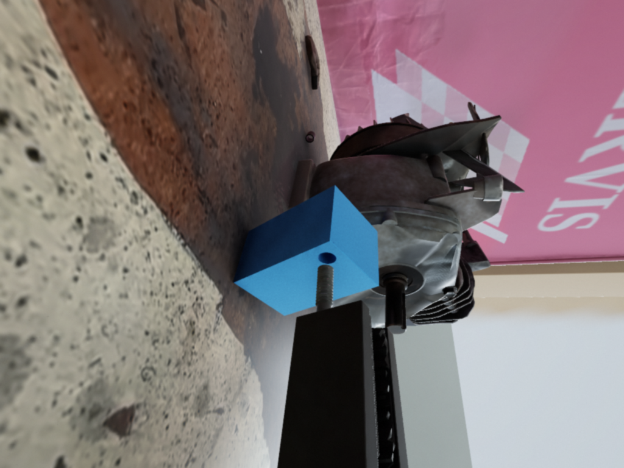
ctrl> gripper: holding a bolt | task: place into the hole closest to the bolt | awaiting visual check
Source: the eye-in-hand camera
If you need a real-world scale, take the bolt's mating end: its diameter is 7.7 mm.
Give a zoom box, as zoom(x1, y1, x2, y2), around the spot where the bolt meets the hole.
zoom(270, 210, 390, 330)
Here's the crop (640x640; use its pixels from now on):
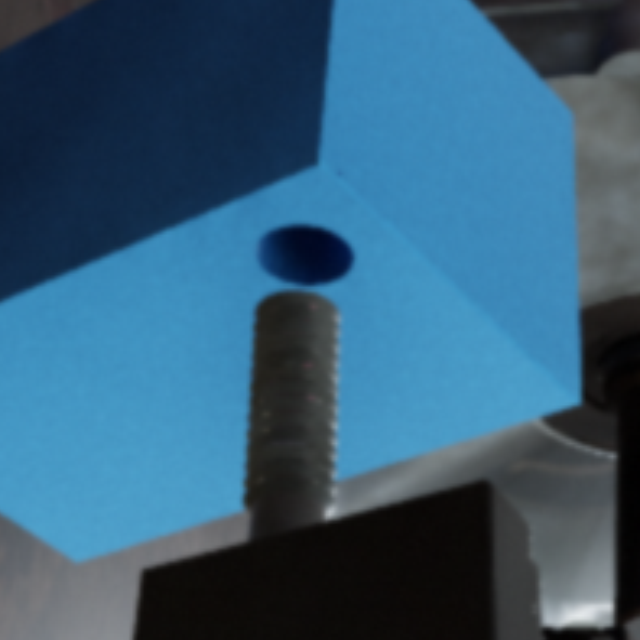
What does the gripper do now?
Swing the bolt's rear end 2° to the left, pivoting on its leading end. Move the bolt 8.7 mm further from the camera. Then slide it straight in.
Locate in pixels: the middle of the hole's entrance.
[304, 255]
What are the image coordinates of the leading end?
[297, 316]
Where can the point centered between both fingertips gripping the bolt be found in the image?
[403, 627]
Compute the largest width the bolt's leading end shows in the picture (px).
87 px
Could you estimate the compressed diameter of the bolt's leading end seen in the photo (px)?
52 px
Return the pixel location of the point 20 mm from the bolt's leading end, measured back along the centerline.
[288, 511]
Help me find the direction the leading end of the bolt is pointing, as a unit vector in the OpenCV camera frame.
[0.06, -0.74, 0.67]
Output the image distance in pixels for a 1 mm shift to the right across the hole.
10.1
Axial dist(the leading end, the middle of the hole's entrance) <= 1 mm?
no
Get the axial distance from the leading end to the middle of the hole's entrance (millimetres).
13.6 mm
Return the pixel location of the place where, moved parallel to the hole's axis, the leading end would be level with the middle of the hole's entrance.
[308, 200]
